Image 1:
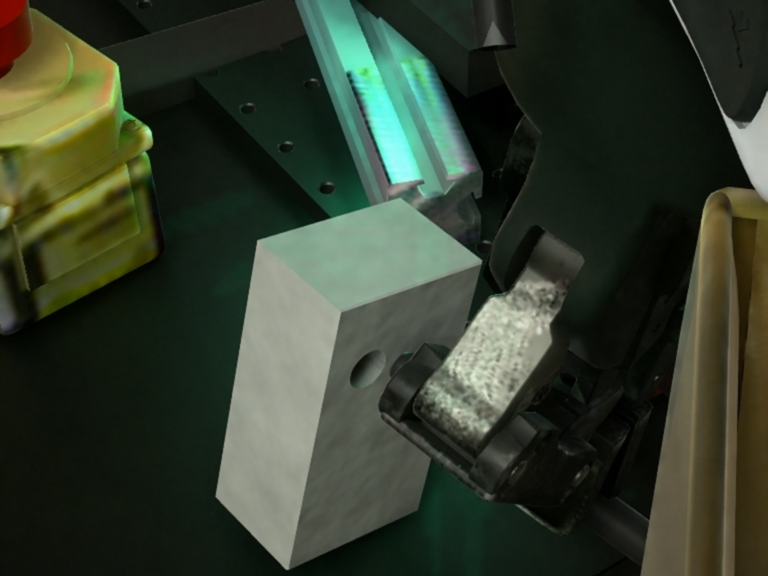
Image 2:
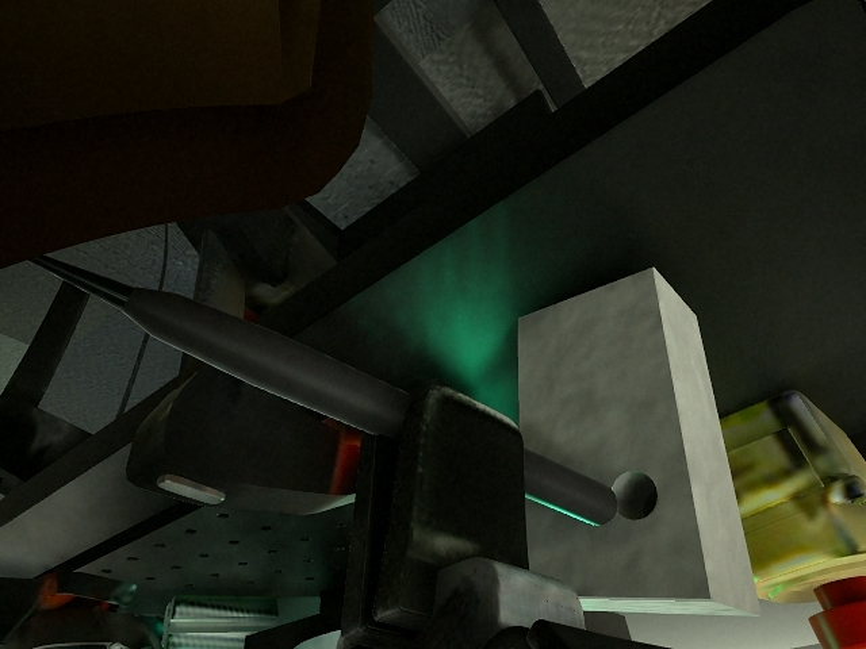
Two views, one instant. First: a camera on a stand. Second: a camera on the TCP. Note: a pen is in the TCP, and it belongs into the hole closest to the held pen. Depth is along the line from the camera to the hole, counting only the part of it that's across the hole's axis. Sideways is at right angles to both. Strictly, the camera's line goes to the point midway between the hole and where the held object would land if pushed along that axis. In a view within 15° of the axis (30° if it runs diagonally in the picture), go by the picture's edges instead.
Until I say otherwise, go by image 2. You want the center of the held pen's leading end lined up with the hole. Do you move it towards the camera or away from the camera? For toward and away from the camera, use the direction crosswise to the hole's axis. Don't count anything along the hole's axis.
Towards

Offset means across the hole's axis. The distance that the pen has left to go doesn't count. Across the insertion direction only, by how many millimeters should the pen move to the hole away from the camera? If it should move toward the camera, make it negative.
-2.3 mm

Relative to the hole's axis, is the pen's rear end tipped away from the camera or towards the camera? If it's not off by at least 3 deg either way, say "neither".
Away

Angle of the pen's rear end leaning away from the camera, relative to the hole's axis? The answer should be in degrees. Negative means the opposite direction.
+13
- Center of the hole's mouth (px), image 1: [368, 369]
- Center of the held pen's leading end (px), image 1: [399, 364]
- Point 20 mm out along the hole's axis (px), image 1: [423, 417]
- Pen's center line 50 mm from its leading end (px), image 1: [569, 488]
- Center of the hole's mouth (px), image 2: [633, 495]
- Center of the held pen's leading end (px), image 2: [605, 507]
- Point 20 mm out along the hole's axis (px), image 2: [589, 472]
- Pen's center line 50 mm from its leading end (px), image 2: [425, 428]
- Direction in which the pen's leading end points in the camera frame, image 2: [0.80, 0.43, 0.40]
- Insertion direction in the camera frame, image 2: [0.68, 0.43, 0.59]
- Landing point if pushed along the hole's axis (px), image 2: [616, 512]
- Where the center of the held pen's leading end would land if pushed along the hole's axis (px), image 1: [385, 352]

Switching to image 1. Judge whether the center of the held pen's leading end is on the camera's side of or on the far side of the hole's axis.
Far side
